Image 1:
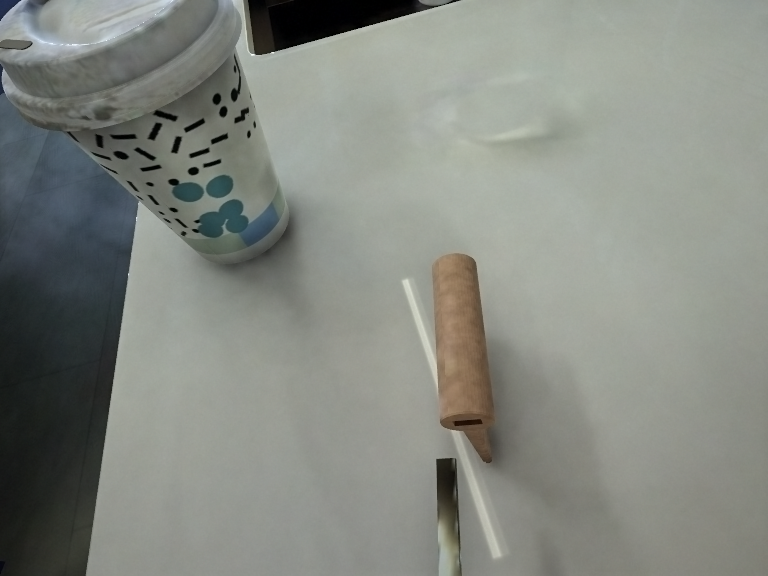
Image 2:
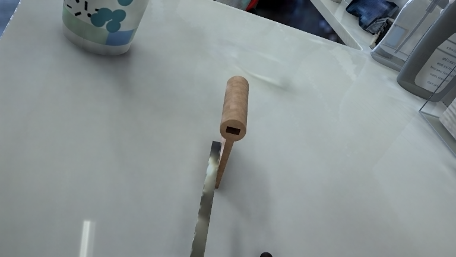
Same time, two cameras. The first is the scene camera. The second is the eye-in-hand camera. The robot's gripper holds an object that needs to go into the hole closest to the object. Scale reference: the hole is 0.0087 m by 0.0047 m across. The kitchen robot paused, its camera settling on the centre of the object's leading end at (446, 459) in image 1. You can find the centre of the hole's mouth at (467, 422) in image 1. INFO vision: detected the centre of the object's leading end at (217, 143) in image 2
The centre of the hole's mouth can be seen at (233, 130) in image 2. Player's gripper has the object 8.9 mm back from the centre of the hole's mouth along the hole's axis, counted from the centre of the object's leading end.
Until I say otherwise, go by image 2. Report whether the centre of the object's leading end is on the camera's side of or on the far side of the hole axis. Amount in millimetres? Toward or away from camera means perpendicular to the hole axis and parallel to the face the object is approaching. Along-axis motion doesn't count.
far side, 4.5 mm

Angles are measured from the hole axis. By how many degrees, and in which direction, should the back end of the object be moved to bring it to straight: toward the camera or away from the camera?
2°, away from the camera

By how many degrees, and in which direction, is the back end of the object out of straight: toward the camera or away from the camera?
2°, toward the camera

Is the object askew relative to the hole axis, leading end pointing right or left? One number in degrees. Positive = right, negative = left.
1

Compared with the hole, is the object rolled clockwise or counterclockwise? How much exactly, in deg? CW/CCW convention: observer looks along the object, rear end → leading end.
Can't tell exactly from this view: probably between 19° clockwise and 10° counterclockwise. I'd look again from closer, or from another side.

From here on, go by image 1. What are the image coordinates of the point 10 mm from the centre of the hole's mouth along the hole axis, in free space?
(470, 456)

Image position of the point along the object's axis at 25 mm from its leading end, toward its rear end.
(449, 552)

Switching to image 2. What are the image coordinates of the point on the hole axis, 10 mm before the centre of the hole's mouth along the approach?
(232, 139)

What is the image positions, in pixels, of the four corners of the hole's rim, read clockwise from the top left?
(227, 126), (240, 129), (238, 135), (225, 132)

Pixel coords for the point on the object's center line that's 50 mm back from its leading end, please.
(207, 196)

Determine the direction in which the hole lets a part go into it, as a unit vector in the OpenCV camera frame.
[0.07, -0.55, 0.83]

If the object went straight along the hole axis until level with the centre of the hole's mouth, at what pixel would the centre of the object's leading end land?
(218, 134)

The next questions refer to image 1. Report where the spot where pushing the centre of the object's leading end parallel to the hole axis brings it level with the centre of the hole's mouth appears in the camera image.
(444, 430)

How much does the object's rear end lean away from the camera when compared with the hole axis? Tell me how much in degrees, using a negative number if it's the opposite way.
-2
